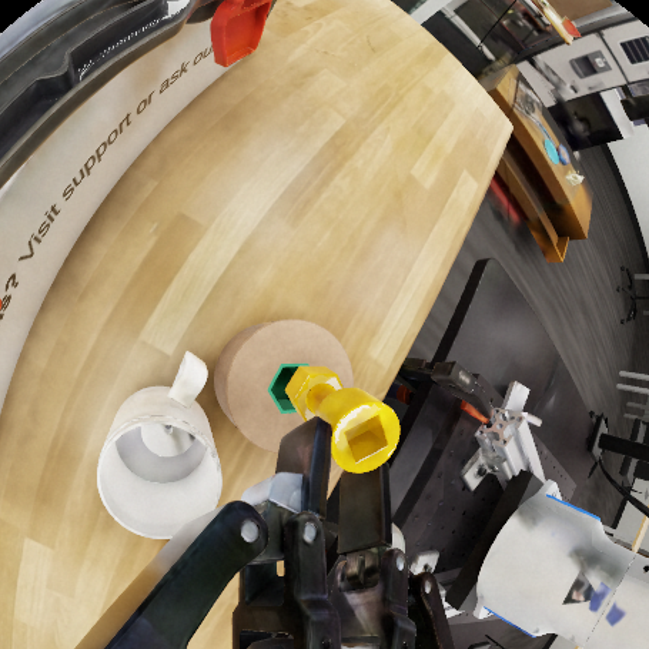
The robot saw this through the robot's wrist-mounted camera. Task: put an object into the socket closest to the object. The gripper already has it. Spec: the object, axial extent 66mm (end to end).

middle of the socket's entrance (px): (294, 388)
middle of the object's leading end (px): (310, 388)
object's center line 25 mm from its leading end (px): (327, 403)
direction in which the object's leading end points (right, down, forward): [-0.36, -0.31, 0.88]
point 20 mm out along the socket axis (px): (307, 393)
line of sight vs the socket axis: 22.7°
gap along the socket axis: 25.9 mm
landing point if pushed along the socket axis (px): (293, 383)

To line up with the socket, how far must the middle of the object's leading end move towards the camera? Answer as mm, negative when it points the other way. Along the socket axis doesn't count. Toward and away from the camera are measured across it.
-2.1

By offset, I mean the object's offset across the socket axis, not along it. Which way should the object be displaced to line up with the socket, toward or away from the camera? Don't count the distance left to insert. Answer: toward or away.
away

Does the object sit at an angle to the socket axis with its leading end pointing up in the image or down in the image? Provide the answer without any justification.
up

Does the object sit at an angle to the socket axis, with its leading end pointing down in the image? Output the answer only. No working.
no

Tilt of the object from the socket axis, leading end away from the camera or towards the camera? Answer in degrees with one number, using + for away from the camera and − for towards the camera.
2.1

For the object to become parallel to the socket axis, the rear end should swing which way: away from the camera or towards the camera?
away
